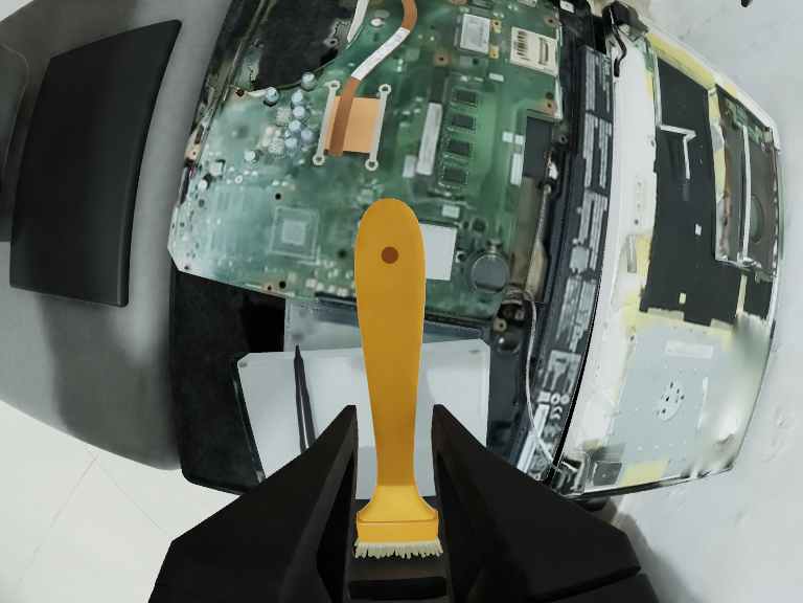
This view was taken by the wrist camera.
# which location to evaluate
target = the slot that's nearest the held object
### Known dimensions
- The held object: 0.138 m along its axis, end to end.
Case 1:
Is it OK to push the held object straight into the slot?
Not yet. Swing the held object's tail end 7° to the far side, pivoting on its leading end. Move the held object 6.1 mm to the far side. Then slide it straight in.
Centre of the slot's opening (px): (396, 547)
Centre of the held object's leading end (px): (398, 552)
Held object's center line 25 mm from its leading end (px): (397, 516)
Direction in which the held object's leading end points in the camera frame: [0.01, 0.97, 0.24]
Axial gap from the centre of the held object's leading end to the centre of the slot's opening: 3.5 mm
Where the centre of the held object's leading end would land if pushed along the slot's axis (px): (399, 557)
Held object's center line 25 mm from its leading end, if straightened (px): (395, 511)
